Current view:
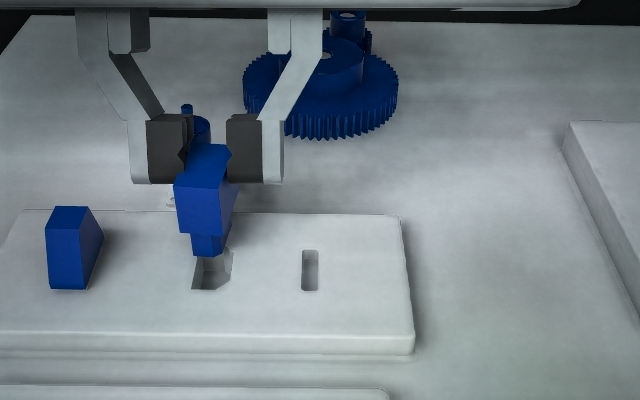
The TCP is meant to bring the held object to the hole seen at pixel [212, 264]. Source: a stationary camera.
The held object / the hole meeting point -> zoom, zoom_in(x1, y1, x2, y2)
zoom_in(130, 120, 310, 300)
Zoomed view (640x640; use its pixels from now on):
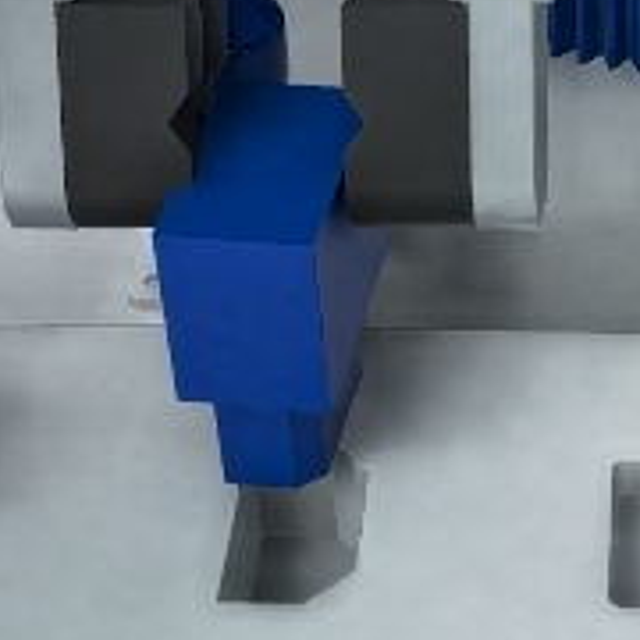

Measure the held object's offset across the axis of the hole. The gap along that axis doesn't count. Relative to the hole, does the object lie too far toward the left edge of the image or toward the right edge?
It lies too far toward the right edge.

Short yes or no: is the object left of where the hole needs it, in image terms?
No

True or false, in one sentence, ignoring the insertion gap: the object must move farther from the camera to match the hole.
False, it must not move farther from the camera.

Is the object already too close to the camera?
No

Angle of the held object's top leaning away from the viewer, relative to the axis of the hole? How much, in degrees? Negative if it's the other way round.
1
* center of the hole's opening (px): [293, 515]
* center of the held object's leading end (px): [297, 420]
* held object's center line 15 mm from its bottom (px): [280, 275]
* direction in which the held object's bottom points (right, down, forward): [0.00, 0.79, 0.61]

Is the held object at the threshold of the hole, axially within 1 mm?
yes
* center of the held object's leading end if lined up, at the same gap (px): [293, 511]
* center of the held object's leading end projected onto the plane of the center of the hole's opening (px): [298, 424]
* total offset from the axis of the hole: 11 mm
